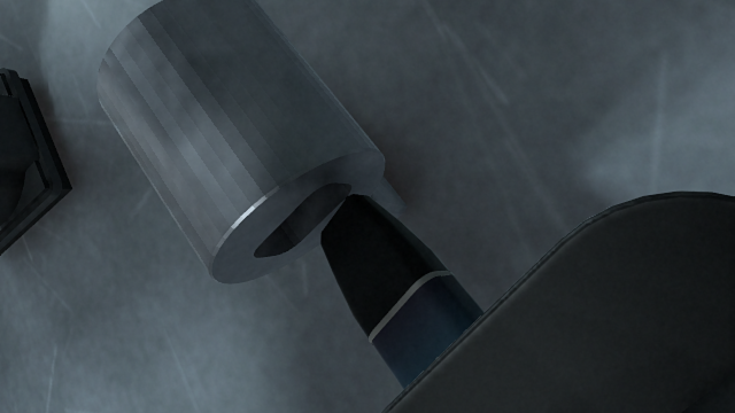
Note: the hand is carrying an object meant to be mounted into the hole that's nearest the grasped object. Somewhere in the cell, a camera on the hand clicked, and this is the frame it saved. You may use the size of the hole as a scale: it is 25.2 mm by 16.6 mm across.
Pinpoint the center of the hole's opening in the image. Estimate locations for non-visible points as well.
(303, 221)

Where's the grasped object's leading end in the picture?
(340, 215)

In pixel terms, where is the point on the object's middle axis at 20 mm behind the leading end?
(390, 281)

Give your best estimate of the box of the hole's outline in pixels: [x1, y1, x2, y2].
[254, 183, 351, 257]

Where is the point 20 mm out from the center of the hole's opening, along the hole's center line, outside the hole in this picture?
(356, 294)

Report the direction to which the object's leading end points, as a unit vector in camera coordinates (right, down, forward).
[-0.55, -0.68, 0.49]

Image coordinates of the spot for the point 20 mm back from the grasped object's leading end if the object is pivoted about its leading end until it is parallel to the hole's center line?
(393, 285)

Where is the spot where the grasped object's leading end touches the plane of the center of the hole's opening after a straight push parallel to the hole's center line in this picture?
(333, 206)

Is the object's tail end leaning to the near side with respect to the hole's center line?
yes

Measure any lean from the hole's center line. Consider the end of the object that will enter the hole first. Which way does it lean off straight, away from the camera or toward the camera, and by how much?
Away from the camera, 12.9°

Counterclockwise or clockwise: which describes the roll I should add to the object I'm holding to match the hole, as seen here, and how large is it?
Clockwise, 7.3°.

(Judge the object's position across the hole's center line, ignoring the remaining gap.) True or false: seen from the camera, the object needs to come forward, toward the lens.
True

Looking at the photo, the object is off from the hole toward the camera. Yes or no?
No
